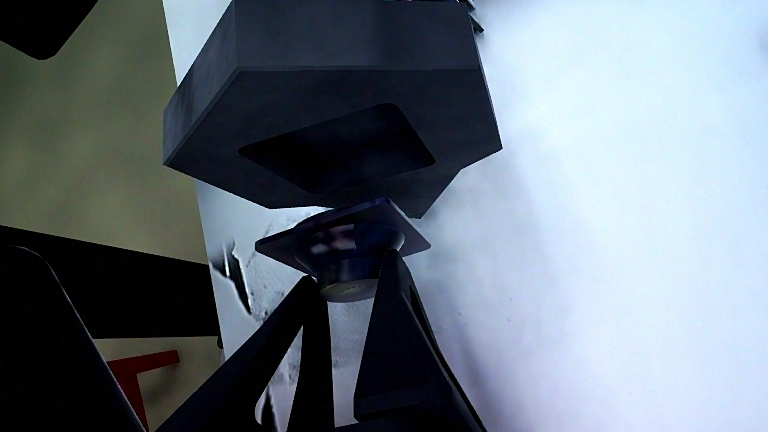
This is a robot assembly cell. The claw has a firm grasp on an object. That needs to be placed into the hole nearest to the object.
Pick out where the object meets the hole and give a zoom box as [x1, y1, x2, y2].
[140, 10, 520, 390]
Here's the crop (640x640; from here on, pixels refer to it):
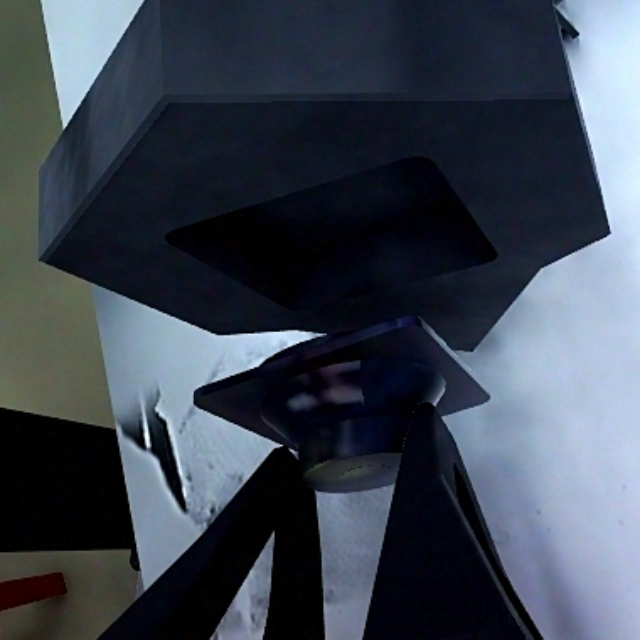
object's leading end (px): (349, 373)
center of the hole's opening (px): (346, 248)
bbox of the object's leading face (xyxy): [247, 324, 447, 412]
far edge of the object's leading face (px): (355, 409)
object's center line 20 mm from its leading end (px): (362, 454)
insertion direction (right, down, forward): [-0.13, -0.95, 0.28]
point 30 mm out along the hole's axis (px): (362, 388)
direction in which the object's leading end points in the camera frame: [-0.17, -0.89, 0.43]
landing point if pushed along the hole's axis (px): (341, 295)

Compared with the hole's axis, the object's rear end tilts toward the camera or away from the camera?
toward

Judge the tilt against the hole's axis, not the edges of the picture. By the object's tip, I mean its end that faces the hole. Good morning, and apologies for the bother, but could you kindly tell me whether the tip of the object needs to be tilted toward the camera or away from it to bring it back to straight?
Toward

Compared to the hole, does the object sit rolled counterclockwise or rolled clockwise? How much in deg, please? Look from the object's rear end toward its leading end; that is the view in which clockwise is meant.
counterclockwise, 1°

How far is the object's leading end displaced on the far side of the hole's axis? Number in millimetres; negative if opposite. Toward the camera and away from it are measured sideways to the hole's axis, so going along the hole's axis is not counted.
27

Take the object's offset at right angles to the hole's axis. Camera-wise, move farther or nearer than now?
Nearer

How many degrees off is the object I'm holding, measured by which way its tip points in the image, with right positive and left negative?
-2°

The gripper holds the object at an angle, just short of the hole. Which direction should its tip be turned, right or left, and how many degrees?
Right, 2 degrees
